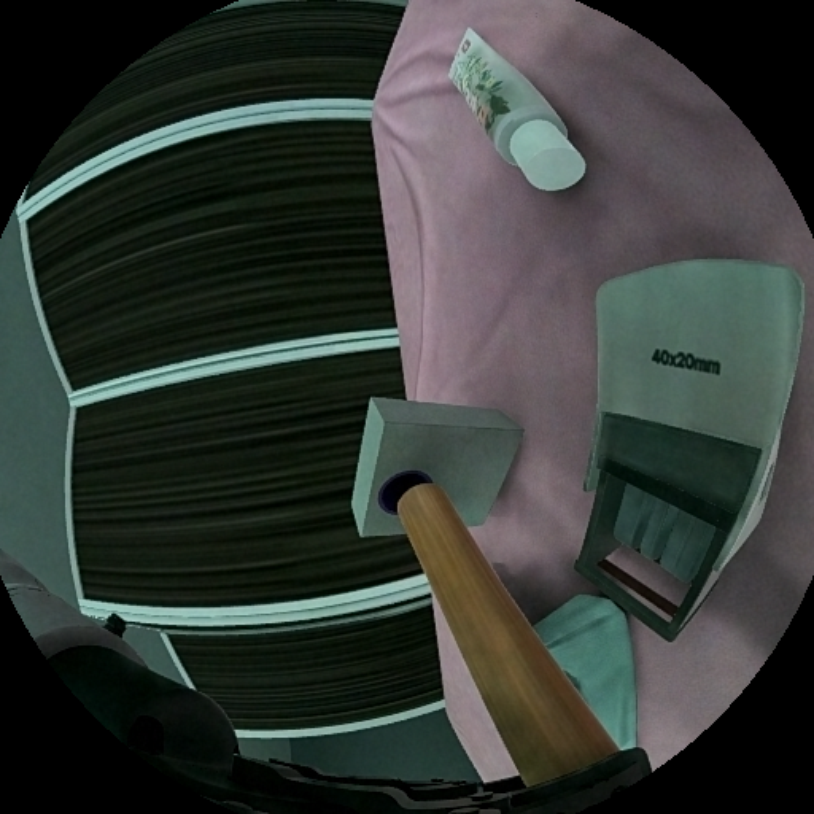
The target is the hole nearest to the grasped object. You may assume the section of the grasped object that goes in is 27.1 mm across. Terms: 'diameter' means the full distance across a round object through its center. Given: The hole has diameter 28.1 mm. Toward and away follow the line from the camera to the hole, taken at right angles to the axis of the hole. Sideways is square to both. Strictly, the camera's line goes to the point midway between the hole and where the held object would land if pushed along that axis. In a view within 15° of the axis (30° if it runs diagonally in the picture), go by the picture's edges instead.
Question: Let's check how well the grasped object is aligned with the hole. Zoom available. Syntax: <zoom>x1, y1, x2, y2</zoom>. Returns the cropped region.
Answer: <zoom>280, 410, 580, 710</zoom>
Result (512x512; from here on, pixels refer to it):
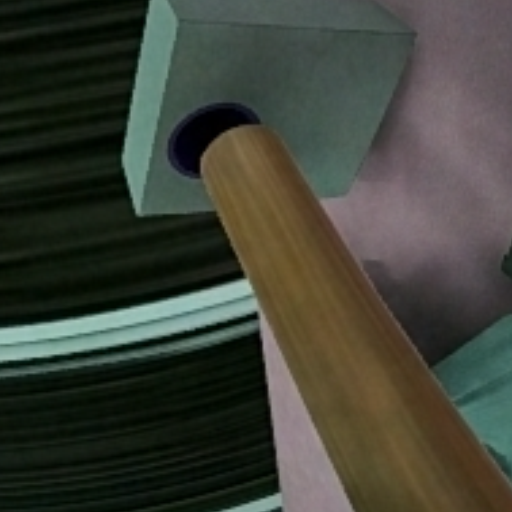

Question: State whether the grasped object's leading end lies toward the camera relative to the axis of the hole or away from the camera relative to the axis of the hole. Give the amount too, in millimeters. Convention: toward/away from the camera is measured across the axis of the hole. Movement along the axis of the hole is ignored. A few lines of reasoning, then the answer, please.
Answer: Leading end at x=240, y=156, hole at x=215, y=142
Gap along the axis ≈ 12.3 mm
Pushed straight in, it lands at x=227, y=131
Its miss has a component of 4.2 px toward the camera
Scale that way ≈ 2.17 px/mm
Offset = 4.2 / 2.17 = 1.9 mm
Final answer: toward, 1.9 mm

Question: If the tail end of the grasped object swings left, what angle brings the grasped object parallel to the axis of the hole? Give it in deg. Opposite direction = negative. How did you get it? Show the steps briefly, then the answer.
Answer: Leading end at x=240, y=156
50 mm back along its center line: x=308, y=283
If it were straight, that would be at x=311, y=283
The difference has a component of 2.8 px left
At about 4.14 px/mm, that's 2.8 / 4.14 = 0.7 mm
Its tail end leans asin(0.7 / 50) = 1° that way, so its leading end points right
Final answer: -1

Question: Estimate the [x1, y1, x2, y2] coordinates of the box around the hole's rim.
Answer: [173, 108, 255, 173]

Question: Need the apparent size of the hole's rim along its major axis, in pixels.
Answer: 86 px

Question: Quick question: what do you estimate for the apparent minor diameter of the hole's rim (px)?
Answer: 60 px

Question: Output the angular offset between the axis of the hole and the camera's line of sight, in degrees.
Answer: 45°

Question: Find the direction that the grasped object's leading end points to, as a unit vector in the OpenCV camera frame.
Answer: [-0.29, -0.40, 0.87]
